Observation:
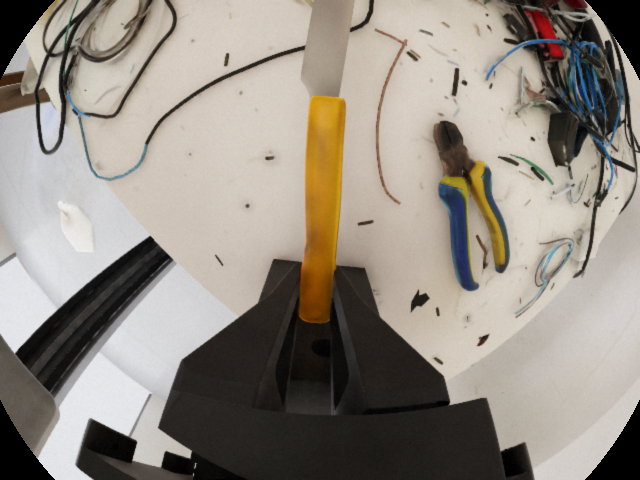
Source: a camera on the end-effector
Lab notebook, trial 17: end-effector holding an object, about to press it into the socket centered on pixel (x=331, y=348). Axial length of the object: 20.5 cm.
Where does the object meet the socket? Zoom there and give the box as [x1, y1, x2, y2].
[230, 180, 430, 380]
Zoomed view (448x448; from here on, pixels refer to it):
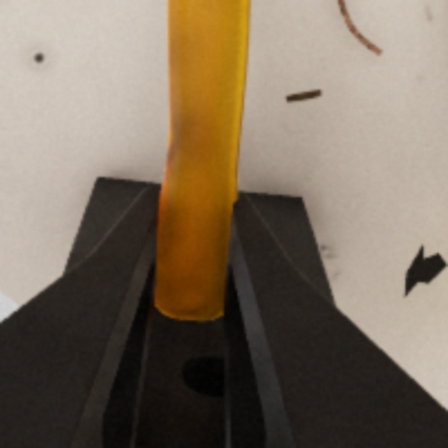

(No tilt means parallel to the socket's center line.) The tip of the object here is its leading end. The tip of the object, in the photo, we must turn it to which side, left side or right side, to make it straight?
left

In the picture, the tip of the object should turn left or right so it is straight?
left

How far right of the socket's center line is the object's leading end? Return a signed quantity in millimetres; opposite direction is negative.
-10.4

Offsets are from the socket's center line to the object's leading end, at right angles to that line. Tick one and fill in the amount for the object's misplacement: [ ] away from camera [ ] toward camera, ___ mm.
Away from camera, 10.7 mm

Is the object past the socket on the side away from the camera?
Yes
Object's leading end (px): (190, 312)
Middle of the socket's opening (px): (226, 376)
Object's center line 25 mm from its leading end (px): (196, 221)
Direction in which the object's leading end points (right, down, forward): [-0.06, 0.92, 0.40]
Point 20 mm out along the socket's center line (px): (240, 312)
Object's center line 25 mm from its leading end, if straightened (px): (203, 222)
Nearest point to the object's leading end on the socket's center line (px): (231, 352)
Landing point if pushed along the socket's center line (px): (187, 337)
